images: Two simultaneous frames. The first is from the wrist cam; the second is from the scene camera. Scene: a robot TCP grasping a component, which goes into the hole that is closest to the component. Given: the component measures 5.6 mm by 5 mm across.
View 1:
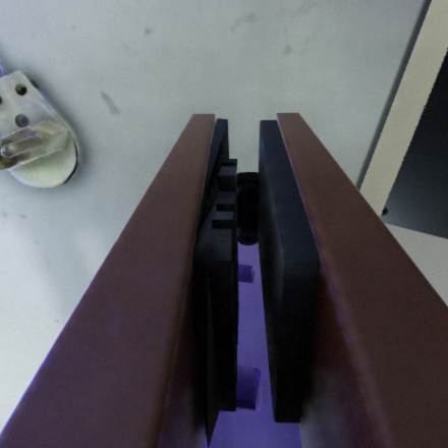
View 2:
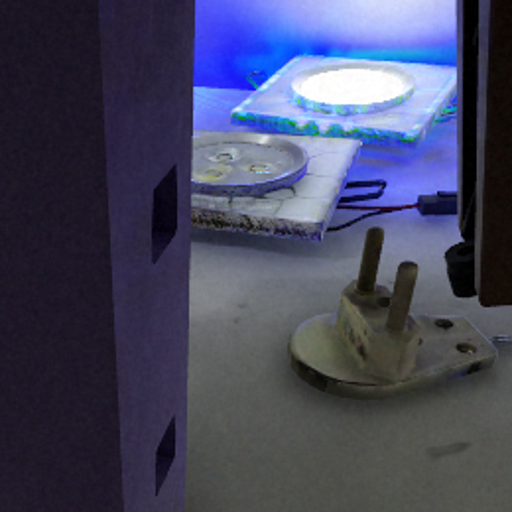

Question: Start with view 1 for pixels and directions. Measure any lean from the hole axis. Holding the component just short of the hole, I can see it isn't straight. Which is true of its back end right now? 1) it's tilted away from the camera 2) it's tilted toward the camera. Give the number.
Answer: 2

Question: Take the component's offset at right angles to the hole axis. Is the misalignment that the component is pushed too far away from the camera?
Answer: Yes

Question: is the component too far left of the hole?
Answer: yes

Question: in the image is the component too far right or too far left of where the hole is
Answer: too far left

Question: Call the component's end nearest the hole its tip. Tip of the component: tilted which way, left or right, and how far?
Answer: 4° to the right

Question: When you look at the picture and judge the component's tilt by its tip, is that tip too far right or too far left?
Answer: The tip is too far right.
